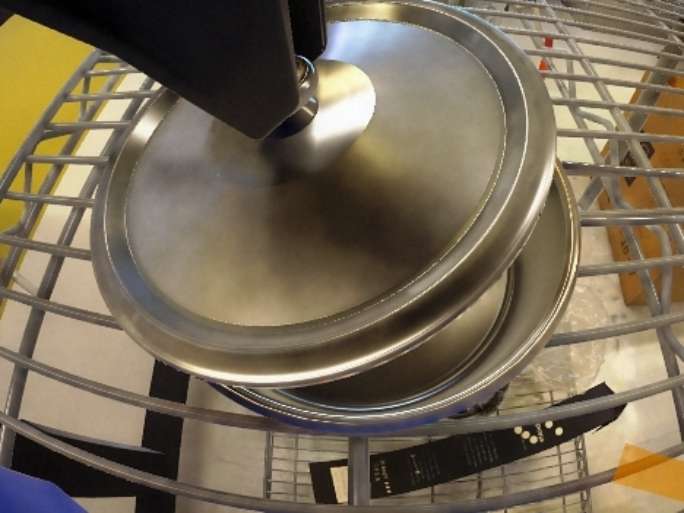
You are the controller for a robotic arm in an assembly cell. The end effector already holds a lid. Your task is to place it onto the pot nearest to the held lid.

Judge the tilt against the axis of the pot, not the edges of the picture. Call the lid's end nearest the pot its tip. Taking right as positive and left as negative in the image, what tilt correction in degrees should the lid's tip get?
-13°
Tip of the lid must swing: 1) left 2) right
1
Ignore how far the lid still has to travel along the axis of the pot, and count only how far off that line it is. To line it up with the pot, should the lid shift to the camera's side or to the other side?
the camera's side
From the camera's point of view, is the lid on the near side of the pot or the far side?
The far side.
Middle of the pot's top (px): [356, 180]
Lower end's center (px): [293, 130]
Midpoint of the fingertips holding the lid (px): [296, 86]
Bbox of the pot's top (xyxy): [132, 52, 579, 433]
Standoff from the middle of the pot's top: 9.9 mm
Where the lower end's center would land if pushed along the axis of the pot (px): [299, 163]
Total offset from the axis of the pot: 13.6 mm
